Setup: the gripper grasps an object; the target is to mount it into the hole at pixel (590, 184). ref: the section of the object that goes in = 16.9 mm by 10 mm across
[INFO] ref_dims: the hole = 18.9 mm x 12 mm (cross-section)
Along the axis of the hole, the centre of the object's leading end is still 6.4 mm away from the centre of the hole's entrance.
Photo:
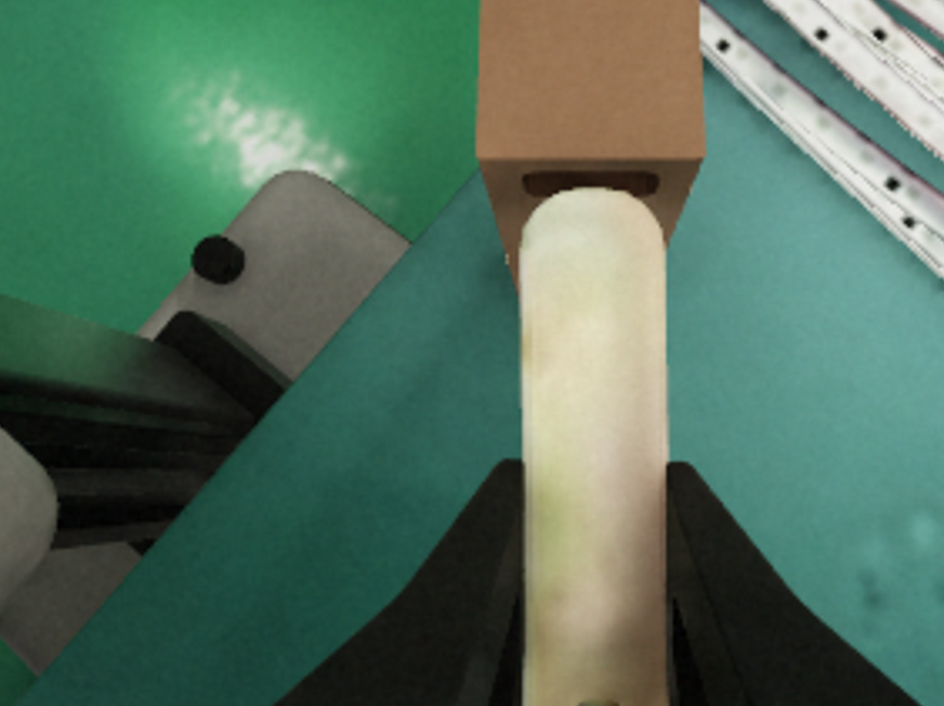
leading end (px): (591, 189)
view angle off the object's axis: 88°
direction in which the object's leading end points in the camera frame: [0.00, -1.00, 0.05]
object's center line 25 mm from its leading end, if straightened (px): (593, 404)
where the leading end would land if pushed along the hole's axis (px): (591, 139)
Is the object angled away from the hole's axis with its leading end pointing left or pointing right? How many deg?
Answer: 0°
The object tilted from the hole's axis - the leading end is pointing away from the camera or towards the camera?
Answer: towards
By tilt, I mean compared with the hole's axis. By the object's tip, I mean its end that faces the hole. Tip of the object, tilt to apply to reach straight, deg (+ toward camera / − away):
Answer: -15°
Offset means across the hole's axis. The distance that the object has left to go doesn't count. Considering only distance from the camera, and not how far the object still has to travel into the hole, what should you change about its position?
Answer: Move it farther from the camera
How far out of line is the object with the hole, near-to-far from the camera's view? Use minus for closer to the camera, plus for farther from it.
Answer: -18.6 mm
